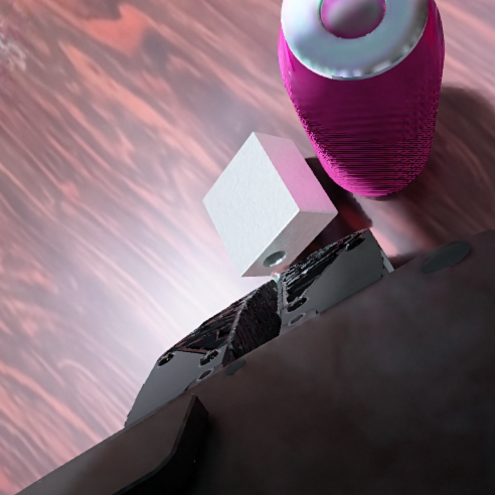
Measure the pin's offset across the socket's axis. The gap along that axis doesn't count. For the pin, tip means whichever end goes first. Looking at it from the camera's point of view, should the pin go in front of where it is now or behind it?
front

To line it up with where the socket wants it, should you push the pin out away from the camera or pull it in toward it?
Pull in

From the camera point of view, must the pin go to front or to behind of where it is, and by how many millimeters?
To front, 3.0 mm

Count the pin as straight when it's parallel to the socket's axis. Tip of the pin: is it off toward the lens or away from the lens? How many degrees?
Toward the lens, 12.1°
